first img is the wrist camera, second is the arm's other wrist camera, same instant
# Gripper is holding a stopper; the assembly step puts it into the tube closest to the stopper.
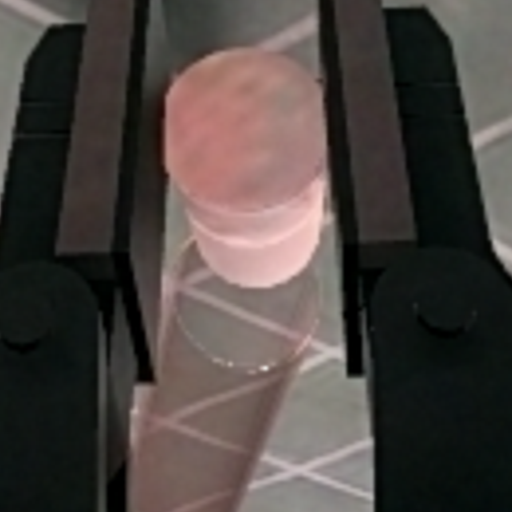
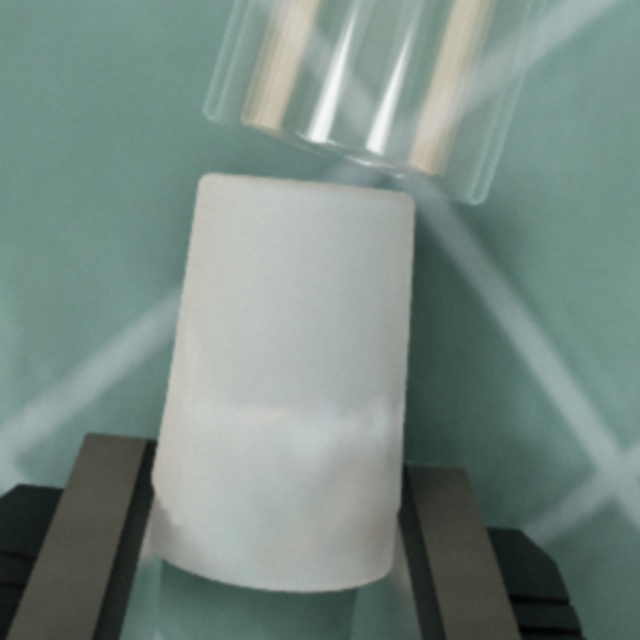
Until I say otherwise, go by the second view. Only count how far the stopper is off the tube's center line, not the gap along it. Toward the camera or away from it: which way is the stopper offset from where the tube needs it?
Away
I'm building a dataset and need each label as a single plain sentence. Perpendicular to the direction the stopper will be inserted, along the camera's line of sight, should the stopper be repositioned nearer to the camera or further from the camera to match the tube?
It should be repositioned nearer to the camera.
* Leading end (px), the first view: (257, 227)
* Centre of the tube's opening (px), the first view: (245, 289)
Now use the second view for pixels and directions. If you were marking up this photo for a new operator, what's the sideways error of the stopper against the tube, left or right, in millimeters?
Left, 2 mm
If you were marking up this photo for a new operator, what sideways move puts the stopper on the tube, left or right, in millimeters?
Right, 2 mm
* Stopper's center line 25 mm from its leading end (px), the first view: (246, 136)
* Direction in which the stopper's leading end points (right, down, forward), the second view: [0.08, -0.97, -0.21]
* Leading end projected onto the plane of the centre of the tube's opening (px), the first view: (254, 237)
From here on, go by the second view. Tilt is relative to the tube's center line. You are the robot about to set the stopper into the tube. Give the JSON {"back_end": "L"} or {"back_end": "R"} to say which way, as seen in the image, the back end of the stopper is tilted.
{"back_end": "R"}
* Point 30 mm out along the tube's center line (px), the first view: (284, 168)
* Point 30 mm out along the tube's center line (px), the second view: (214, 555)
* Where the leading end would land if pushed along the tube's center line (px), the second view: (319, 145)
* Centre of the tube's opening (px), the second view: (343, 157)
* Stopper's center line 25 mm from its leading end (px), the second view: (273, 511)
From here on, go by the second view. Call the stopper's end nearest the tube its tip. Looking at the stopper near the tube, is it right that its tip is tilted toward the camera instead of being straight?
No
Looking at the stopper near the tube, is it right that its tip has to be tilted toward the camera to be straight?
Yes
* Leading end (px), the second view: (308, 182)
